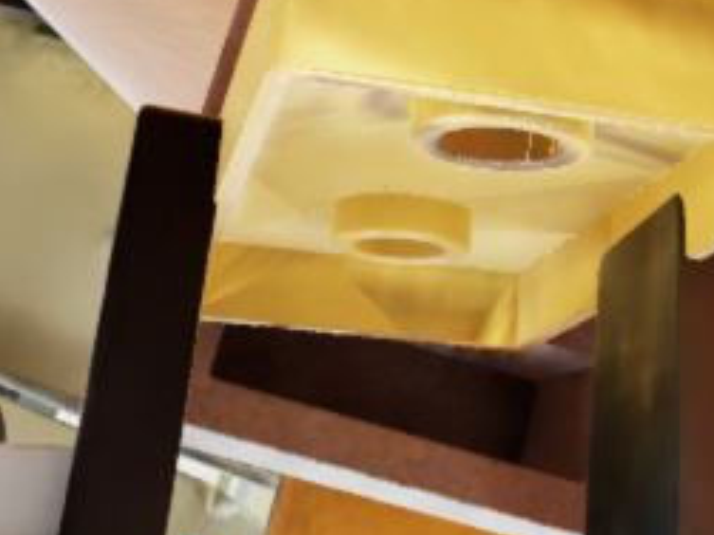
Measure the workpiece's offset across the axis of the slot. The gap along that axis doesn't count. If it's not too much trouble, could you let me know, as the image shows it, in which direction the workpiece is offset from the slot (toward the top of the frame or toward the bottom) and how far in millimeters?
Toward the top of the frame, 8.0 mm
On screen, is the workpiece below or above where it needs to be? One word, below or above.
above
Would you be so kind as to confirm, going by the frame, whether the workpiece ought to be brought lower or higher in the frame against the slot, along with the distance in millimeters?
Lower, 8.0 mm
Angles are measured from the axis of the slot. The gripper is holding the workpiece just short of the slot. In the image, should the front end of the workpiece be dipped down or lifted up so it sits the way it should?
up
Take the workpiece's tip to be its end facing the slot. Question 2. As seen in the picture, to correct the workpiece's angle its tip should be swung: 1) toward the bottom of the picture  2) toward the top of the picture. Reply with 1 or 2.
2
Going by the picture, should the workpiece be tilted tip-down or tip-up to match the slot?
tip-up
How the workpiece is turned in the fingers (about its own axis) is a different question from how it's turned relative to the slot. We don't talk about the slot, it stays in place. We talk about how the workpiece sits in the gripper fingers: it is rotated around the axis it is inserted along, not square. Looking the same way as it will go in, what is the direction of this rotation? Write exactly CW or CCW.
CCW
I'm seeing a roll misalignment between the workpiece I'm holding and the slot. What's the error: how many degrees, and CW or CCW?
10° CCW
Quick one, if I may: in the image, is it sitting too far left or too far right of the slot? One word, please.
left
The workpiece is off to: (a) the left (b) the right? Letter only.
a
